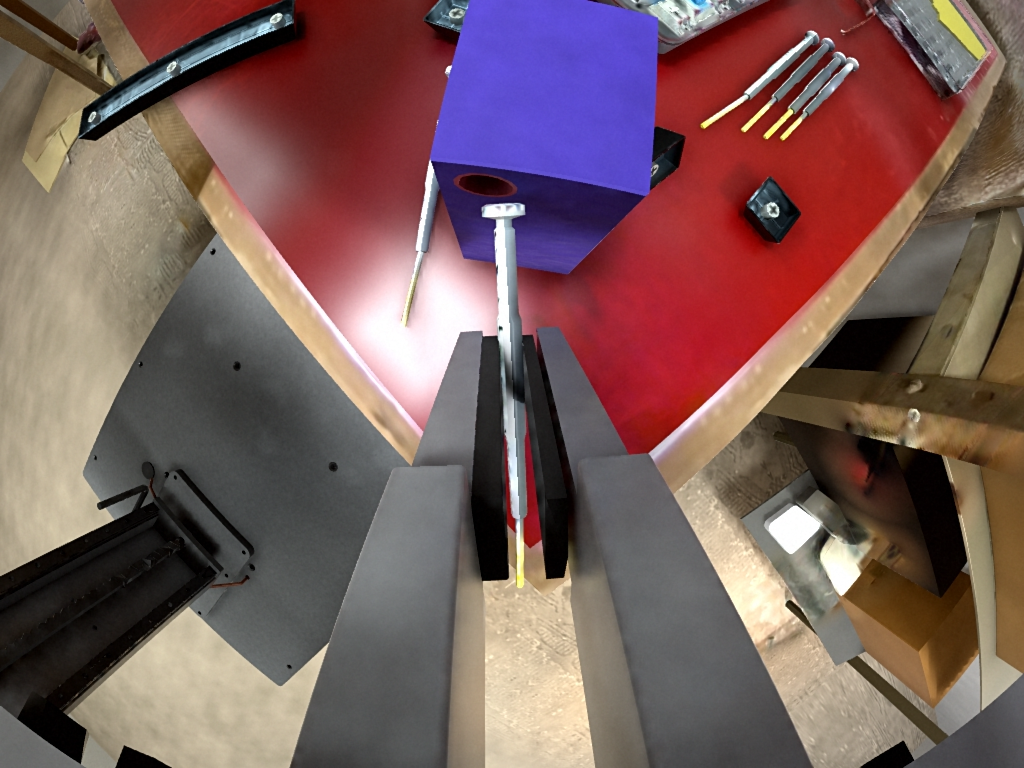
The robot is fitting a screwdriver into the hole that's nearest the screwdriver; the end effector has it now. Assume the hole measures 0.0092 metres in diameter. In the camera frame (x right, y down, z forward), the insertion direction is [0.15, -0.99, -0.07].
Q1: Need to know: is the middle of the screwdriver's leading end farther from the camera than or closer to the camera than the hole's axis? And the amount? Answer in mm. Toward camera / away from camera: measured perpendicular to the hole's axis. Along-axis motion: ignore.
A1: 0 mm
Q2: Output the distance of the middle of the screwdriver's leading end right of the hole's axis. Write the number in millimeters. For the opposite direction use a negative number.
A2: 3
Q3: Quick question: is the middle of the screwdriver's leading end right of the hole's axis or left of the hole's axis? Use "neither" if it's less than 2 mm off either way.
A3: Right
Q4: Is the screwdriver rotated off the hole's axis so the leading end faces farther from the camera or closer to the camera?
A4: Closer
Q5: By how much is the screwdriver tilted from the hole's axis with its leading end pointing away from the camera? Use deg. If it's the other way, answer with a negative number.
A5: -18
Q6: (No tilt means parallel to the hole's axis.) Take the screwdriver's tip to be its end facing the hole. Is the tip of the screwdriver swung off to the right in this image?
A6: No.
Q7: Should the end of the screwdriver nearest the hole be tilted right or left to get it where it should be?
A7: right
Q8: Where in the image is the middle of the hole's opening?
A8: (485, 185)
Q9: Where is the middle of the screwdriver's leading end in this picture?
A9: (503, 203)
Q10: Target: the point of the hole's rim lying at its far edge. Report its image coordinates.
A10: (484, 194)
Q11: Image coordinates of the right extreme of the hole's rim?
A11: (512, 190)
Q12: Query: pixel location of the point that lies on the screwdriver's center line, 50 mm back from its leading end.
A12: (515, 466)
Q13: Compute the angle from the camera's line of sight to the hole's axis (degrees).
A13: 70 degrees
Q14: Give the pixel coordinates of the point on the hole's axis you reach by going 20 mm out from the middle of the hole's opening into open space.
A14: (466, 302)
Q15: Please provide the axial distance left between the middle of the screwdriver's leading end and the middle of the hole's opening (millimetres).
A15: 3 mm
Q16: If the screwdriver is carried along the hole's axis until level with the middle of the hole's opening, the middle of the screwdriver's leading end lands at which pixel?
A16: (505, 188)
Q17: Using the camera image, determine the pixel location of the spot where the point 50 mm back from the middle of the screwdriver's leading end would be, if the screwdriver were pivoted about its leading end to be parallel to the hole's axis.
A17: (459, 502)
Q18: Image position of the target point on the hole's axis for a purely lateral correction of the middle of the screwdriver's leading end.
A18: (482, 200)
